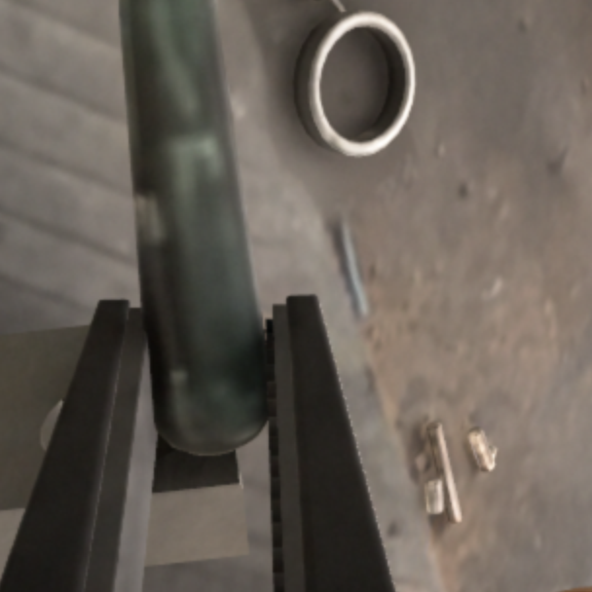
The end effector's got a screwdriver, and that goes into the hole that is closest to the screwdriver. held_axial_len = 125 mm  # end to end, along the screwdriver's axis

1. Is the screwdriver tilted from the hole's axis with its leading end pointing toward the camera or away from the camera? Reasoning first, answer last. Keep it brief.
If it were straight, the screwdriver would be seen about 35° from end-on
It's seen about 55° from end-on
Its back end leans 55 - 35 = 20° away from the camera, so its leading end points toward the camera
Answer: Toward
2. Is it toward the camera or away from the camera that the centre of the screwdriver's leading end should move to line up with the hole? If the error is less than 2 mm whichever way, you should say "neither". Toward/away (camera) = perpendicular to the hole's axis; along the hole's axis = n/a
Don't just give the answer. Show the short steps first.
Leading end at (217,446), hole at (116,423)
Gap along the axis ≈ 1.7 mm
Pushed straight in, it lands at (217,453)
Its miss has a component of 46.8 px toward the camera
Scale that way ≈ 5.59 px/mm
Offset = 46.8 / 5.59 = 8.4 mm
Answer: Away
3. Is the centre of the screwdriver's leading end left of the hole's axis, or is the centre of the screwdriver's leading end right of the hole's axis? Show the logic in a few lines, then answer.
Leading end at (217,446), hole at (116,423)
Gap along the axis ≈ 1.7 mm
Pushed straight in, it lands at (217,453)
Its miss has a component of 94.8 px right
Scale that way ≈ 6.79 px/mm
Offset = 94.8 / 6.79 = 14.0 mm
Answer: Right
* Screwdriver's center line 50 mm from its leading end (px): (172,126)
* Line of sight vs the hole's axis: 37°
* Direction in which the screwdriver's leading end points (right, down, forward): [0.12, 0.91, 0.40]
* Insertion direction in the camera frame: [0.08, 0.72, 0.69]
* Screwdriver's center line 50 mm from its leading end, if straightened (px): (188,200)
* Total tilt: 20°
